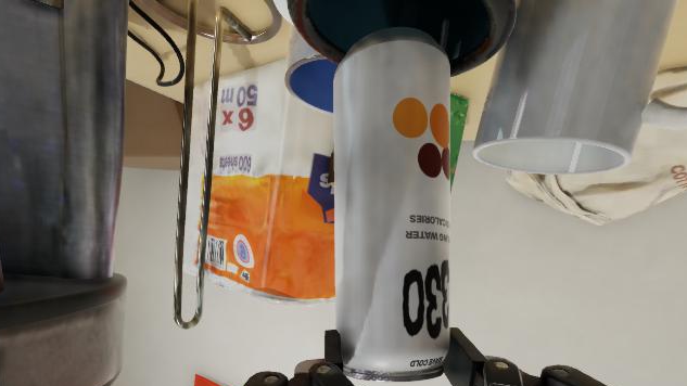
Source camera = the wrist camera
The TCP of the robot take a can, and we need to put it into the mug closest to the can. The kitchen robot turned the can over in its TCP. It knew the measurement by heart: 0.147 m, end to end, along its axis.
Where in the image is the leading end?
(390, 63)

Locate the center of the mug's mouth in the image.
(394, 32)

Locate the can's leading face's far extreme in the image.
(386, 92)

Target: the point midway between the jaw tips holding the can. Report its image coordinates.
(389, 345)

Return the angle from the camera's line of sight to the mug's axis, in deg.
64

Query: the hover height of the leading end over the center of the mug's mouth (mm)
15

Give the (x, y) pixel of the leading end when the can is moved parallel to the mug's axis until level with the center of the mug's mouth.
(395, 28)

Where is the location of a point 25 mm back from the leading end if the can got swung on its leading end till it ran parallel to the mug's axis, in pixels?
(380, 120)

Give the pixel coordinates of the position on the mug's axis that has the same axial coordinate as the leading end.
(388, 67)

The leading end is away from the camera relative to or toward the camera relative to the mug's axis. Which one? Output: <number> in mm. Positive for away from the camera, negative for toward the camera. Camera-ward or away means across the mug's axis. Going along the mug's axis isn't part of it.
-4

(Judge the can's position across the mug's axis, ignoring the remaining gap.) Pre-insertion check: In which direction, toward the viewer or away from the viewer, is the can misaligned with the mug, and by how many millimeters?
Toward the viewer, 4 mm

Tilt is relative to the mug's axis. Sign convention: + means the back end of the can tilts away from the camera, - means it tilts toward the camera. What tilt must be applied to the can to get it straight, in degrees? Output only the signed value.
+11

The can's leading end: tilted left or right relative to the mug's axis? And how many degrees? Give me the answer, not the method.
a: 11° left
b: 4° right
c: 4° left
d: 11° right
a

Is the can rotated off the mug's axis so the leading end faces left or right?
left
